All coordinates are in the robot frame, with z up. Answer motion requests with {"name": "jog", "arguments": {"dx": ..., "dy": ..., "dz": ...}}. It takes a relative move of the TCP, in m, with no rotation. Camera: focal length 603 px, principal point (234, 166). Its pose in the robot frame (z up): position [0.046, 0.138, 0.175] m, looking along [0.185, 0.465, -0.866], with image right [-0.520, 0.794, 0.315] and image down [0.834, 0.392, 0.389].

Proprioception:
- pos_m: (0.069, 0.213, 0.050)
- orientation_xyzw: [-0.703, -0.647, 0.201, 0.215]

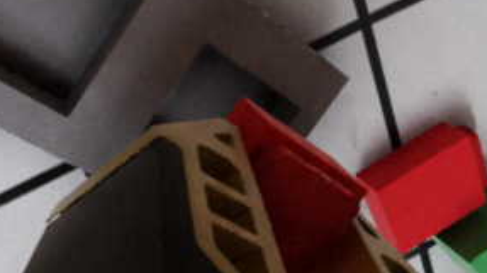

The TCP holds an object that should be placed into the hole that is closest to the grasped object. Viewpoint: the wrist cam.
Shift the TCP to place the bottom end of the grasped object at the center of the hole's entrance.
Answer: {"name": "jog", "arguments": {"dx": -0.003, "dy": -0.002, "dz": -0.027}}
